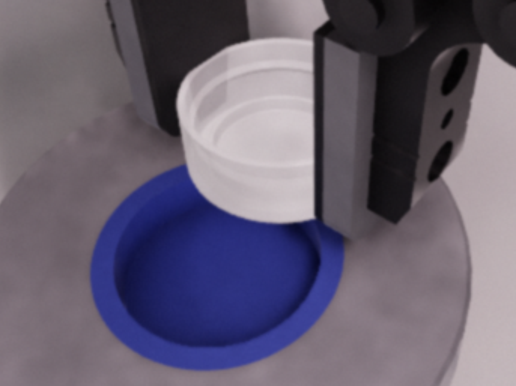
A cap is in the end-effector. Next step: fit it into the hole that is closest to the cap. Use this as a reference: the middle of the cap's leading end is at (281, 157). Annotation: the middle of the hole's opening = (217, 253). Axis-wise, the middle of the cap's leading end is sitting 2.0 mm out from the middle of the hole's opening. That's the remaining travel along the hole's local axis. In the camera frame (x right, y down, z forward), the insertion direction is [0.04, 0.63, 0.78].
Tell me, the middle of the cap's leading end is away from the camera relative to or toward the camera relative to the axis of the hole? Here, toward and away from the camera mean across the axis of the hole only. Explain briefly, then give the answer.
Leading end at (281, 157), hole at (217, 253)
Gap along the axis ≈ 2.0 mm
Pushed straight in, it lands at (281, 164)
Its miss has a component of 76.4 px away from the camera
Scale that way ≈ 4.83 px/mm
Offset = 76.4 / 4.83 = 15.8 mm
=> away

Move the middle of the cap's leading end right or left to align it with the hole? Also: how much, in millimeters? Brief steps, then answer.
Leading end at (281, 157), hole at (217, 253)
Gap along the axis ≈ 2.0 mm
Pushed straight in, it lands at (281, 164)
Its miss has a component of 78.3 px right
Scale that way ≈ 6.13 px/mm
Offset = 78.3 / 6.13 = 12.8 mm
=> left, 12.8 mm

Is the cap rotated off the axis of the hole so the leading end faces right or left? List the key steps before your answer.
Leading end at (281, 157)
10 mm back along its center line: (280, 111)
If it were straight, that would be at (276, 116)
The difference has a component of 5.0 px right
At about 6.27 px/mm, that's 5.0 / 6.27 = 0.8 mm
Its tail end leans asin(0.8 / 10) = 5° that way, so its leading end points left
=> left

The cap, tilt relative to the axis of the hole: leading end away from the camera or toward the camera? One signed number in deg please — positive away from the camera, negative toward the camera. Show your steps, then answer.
If it were straight, the cap would be seen about 41° from end-on
It's seen about 47° from end-on
Its tail end leans 47 - 41 = 6° away from the camera, so its leading end points toward the camera
=> -6

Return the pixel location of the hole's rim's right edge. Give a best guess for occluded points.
(319, 235)

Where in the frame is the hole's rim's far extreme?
(207, 175)

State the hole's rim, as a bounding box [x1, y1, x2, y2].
[113, 173, 321, 347]

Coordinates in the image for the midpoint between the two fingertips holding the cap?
(279, 118)

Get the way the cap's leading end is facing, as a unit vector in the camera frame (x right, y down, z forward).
[-0.02, 0.72, 0.70]

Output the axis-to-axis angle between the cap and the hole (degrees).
7 degrees
